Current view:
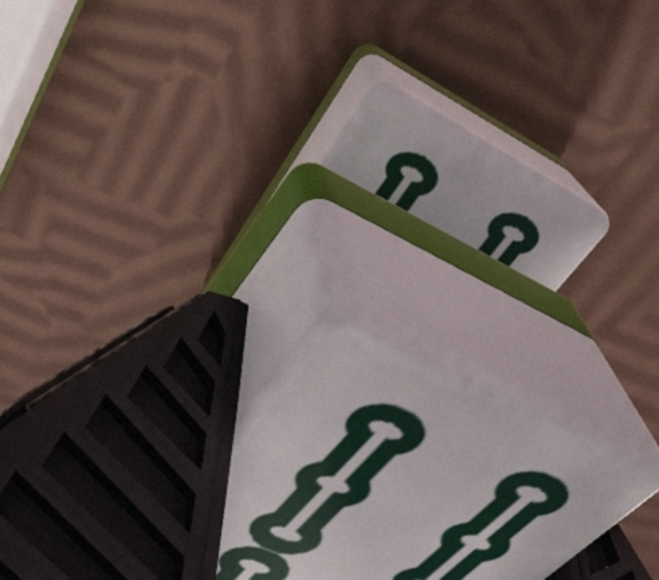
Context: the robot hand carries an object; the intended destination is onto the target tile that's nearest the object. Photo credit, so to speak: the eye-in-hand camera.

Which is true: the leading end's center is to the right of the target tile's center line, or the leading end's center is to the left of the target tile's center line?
left

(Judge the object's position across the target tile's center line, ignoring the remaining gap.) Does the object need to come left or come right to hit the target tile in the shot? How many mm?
Right, 10 mm

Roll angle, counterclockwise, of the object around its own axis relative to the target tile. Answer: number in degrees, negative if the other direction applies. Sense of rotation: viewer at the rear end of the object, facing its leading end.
-1

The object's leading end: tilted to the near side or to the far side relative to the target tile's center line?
near side

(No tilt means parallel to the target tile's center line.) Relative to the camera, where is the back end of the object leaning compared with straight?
Away from the camera

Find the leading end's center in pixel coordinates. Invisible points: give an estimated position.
x=310, y=389

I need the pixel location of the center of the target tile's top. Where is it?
x=384, y=307

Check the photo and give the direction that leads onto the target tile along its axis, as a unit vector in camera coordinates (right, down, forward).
[0.08, -0.45, 0.89]

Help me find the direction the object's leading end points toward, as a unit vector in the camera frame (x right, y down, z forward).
[-0.02, -0.58, 0.81]

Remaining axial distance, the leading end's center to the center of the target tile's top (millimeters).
18 mm

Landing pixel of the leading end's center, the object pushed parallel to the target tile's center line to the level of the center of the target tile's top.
x=306, y=313
